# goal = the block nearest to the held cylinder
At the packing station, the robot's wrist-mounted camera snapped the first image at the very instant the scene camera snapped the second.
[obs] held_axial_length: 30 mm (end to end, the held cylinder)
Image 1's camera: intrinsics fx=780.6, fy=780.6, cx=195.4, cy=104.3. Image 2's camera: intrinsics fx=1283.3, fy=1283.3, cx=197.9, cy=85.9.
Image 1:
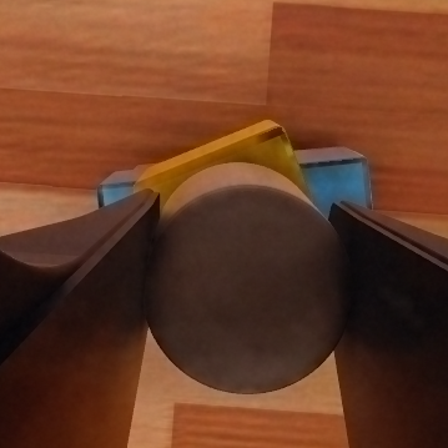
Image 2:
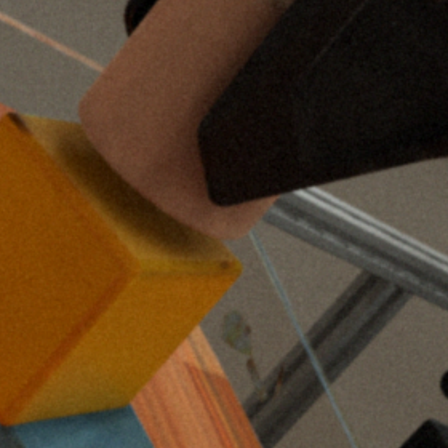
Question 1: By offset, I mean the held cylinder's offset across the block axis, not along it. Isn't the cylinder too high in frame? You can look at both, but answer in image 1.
No

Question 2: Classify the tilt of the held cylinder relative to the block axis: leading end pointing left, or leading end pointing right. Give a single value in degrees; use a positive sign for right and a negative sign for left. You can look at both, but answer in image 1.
0

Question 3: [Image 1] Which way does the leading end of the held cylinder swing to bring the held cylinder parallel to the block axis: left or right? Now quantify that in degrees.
0 deg

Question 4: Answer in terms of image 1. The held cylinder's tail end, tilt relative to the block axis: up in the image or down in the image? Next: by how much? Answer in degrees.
0 deg
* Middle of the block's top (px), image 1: [236, 229]
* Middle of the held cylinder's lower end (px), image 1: [237, 244]
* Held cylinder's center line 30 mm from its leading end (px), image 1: [246, 290]
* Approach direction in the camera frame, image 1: [0.02, -0.02, 1.00]
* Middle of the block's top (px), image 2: [131, 189]
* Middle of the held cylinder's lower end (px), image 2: [161, 168]
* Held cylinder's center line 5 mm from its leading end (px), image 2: [184, 141]
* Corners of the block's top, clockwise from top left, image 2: [4, 106], [126, 127], [250, 268], [137, 267]
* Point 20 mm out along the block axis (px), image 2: [221, 79]
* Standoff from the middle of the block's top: 5 mm
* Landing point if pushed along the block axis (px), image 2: [141, 194]
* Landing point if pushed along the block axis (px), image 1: [236, 239]
